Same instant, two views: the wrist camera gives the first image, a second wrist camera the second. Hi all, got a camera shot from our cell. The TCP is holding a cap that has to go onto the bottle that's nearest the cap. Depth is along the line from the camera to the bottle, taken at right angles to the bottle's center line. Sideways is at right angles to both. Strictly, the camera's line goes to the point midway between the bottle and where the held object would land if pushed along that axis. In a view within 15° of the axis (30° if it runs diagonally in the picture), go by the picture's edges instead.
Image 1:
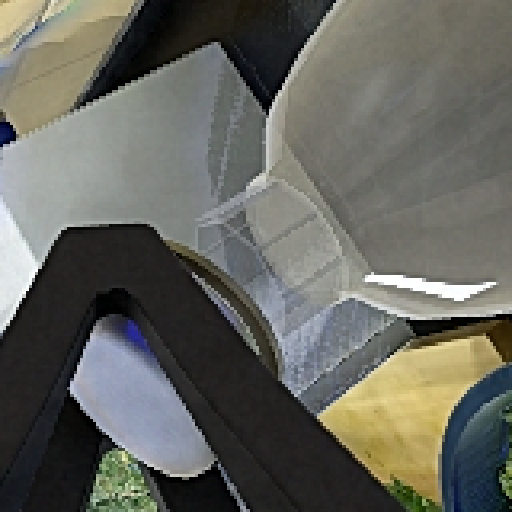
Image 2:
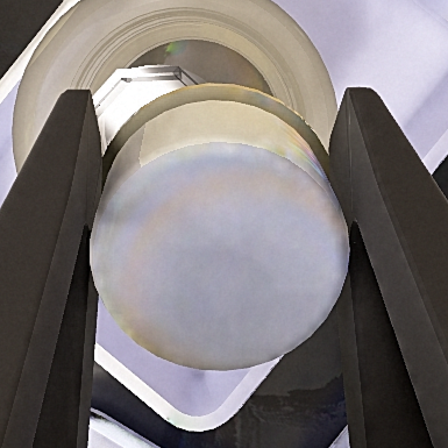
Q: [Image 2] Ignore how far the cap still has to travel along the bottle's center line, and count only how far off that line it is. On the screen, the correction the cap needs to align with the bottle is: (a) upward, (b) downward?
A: (a) upward

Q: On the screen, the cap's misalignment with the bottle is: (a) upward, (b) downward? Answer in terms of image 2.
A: (b) downward
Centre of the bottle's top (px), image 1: (237, 278)

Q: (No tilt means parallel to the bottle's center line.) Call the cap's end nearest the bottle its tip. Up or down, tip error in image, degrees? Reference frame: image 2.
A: Up 16.8°

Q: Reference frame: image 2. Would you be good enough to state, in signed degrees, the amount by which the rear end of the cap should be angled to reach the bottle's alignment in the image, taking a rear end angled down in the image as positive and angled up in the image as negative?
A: -16.8°
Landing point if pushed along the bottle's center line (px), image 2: (213, 188)

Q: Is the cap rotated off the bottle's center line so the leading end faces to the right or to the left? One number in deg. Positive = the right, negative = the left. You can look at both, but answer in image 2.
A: -1.3

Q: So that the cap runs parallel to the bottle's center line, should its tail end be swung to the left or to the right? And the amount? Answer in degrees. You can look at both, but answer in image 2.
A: Left, 1.3°
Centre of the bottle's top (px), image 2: (151, 142)
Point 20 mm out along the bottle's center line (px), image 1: (149, 335)
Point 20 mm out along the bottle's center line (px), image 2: (139, 146)
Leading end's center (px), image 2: (214, 199)
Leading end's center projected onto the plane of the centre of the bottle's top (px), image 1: (269, 269)
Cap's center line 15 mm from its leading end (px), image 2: (218, 250)
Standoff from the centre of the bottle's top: 17 mm
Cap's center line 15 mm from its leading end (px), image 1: (137, 387)
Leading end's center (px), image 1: (192, 319)
